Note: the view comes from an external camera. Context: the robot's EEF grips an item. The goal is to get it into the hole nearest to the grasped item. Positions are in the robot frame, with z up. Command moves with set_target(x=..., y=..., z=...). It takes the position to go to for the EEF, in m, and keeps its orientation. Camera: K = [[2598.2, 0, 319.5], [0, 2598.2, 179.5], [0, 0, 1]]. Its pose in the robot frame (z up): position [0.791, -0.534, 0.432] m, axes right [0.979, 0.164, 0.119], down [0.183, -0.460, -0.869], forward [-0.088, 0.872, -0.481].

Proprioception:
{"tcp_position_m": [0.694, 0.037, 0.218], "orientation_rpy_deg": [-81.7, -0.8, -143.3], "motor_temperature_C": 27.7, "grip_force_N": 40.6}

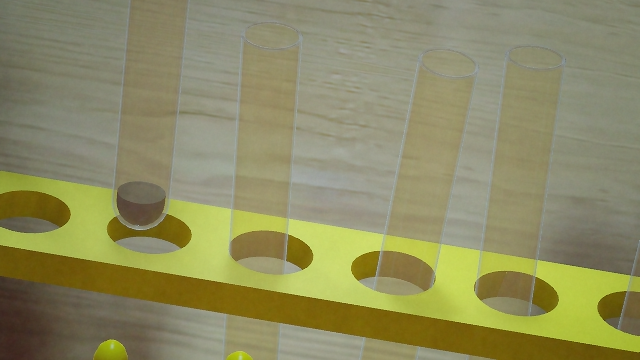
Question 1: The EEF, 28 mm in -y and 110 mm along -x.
set_target(x=0.584, y=0.009, z=0.218)

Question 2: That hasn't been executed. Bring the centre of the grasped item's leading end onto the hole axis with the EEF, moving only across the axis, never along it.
set_target(x=0.697, y=0.039, z=0.218)
